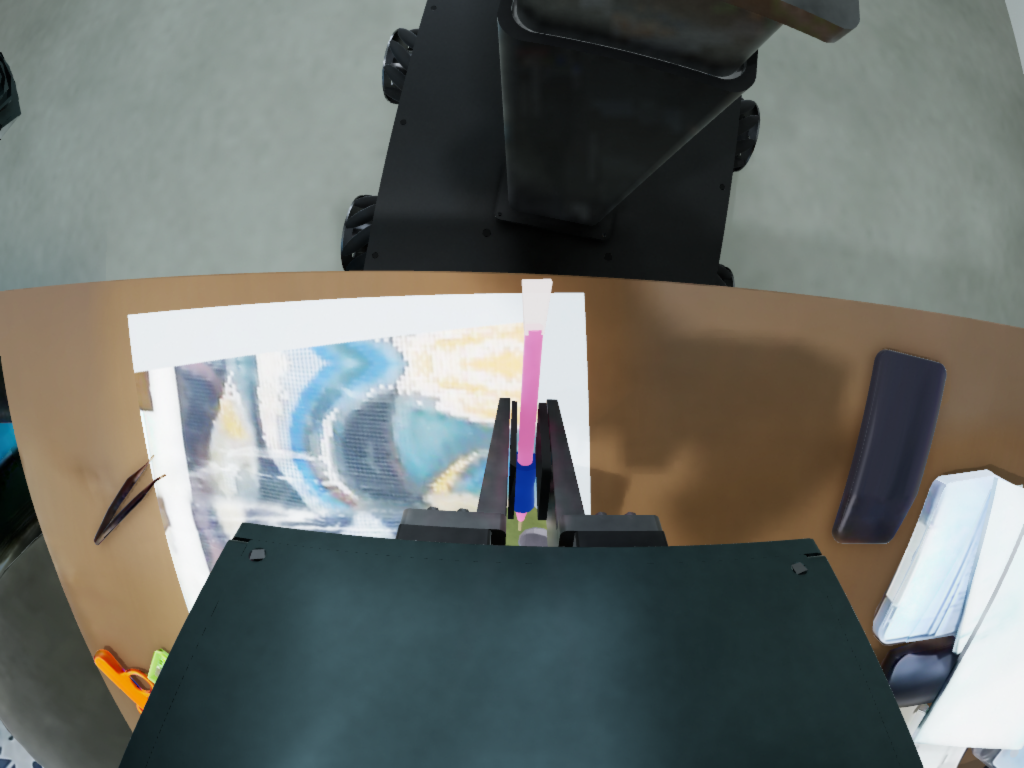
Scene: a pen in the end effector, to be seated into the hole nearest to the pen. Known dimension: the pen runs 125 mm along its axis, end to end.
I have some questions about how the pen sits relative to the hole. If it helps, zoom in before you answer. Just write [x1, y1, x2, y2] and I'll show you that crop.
[410, 460, 550, 600]
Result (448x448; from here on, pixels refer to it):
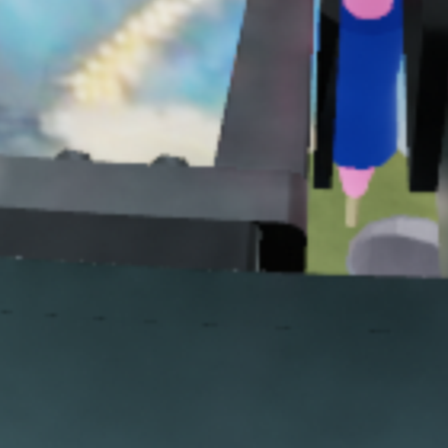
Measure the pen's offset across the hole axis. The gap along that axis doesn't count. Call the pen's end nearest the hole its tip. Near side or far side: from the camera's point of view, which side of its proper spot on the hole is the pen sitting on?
Near side
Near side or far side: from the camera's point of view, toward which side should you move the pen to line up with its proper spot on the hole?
Far side
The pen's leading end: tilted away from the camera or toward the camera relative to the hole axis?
away
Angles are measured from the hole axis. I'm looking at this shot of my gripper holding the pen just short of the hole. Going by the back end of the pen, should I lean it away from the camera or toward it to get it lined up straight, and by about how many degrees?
Away from the camera, 3°
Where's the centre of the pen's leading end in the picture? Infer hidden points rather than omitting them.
[352, 222]
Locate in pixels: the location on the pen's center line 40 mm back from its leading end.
[365, 34]
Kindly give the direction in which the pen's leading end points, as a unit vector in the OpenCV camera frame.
[-0.03, 0.80, 0.60]
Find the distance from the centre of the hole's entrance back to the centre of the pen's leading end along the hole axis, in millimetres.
13.4 mm
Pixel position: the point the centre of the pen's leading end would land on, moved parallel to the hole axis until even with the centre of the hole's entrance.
[348, 277]
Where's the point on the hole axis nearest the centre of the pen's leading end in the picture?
[412, 204]
